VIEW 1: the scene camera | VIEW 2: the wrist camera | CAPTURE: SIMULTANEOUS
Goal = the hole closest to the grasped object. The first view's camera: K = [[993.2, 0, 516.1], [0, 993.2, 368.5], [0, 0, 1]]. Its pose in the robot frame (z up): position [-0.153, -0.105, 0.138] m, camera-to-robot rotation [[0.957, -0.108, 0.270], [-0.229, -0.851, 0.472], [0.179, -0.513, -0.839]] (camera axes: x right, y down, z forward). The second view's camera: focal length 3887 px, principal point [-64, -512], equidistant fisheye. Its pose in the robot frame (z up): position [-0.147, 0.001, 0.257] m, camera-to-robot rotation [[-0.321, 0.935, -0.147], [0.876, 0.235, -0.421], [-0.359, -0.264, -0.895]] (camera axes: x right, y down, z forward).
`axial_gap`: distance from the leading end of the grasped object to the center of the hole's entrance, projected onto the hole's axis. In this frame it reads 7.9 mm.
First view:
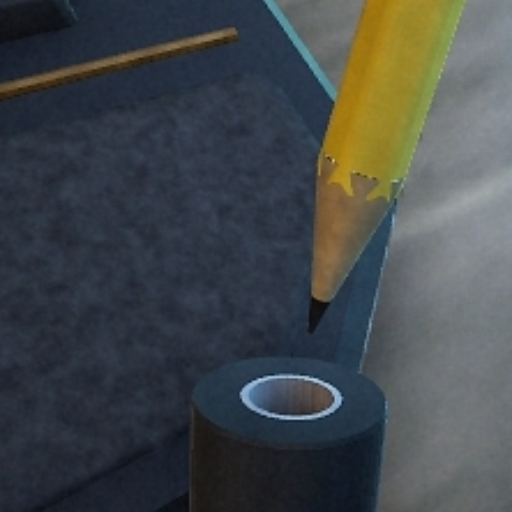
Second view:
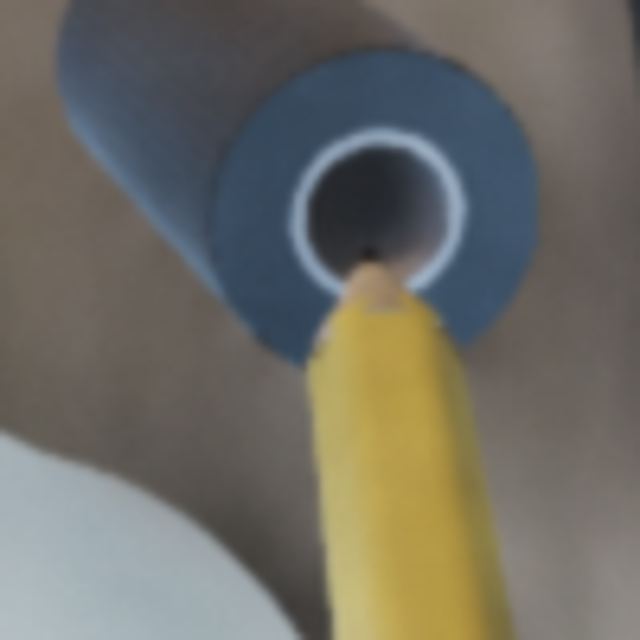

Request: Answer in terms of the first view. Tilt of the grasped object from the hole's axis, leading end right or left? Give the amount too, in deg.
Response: 11.5° left

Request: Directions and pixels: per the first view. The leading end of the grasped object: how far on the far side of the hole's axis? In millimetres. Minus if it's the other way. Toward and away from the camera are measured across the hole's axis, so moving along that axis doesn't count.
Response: -2

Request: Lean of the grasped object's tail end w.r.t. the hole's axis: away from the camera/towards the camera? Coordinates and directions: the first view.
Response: Towards
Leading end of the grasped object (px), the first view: [310, 332]
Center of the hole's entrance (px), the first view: [292, 396]
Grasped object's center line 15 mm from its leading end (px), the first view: [356, 187]
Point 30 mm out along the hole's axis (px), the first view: [312, 85]
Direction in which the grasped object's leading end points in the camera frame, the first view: [-0.36, 0.82, 0.45]
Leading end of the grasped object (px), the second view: [368, 253]
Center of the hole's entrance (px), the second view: [378, 216]
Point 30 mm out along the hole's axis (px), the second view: [532, 349]
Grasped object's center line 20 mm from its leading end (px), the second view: [389, 397]
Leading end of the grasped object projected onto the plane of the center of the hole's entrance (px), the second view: [333, 221]
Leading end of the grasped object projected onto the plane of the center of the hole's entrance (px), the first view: [304, 407]

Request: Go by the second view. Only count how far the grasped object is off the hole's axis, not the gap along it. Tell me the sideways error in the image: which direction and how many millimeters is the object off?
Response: Left, 3 mm

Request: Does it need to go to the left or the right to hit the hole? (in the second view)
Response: right
